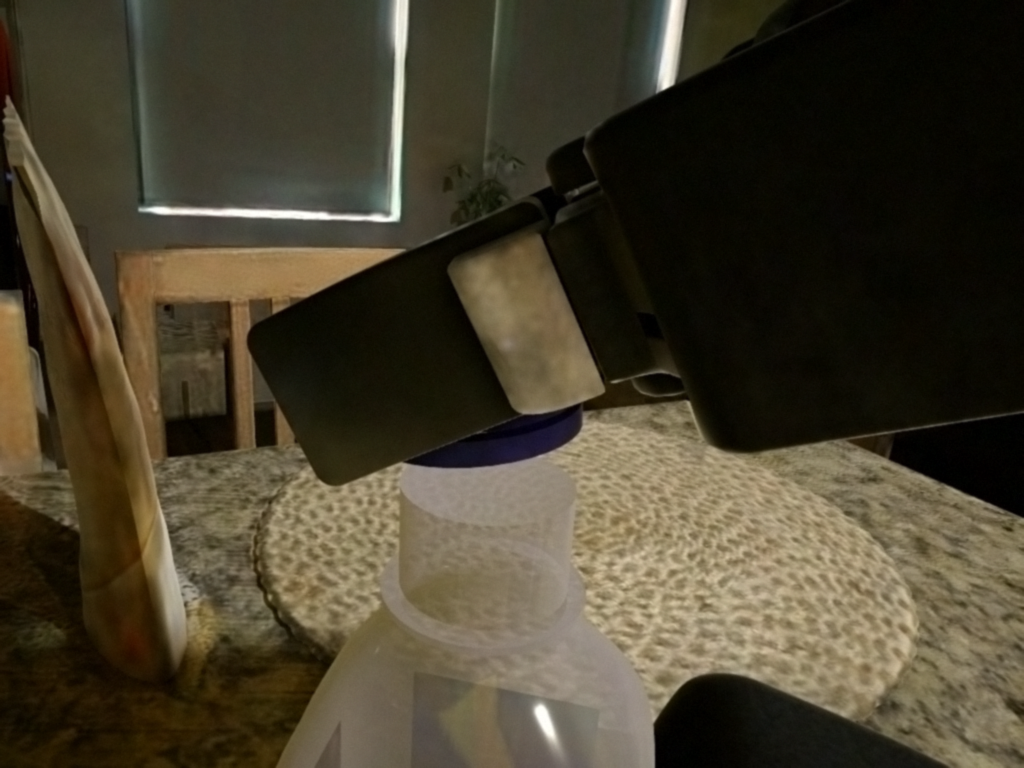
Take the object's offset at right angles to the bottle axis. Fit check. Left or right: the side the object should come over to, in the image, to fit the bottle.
Right
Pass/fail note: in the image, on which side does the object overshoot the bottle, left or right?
Left
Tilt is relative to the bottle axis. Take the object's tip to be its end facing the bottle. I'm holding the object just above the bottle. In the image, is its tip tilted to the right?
Yes
